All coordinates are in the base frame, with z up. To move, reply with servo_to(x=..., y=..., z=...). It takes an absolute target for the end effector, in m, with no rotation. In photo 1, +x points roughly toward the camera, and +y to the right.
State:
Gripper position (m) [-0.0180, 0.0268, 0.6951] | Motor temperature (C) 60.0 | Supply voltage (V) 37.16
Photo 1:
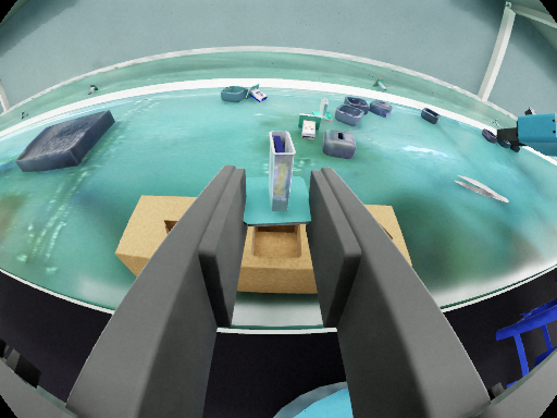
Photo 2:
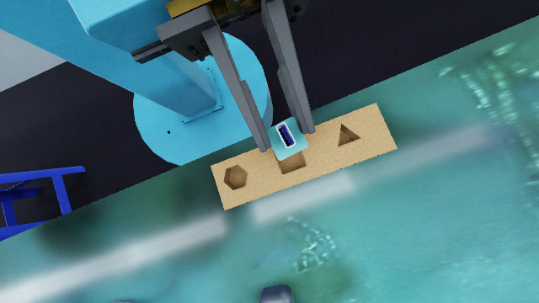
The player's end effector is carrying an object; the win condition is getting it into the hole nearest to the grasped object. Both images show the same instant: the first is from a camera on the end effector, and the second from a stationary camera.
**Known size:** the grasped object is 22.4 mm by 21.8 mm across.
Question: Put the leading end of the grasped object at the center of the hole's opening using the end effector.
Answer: servo_to(x=-0.0284, y=0.0274, z=0.6610)
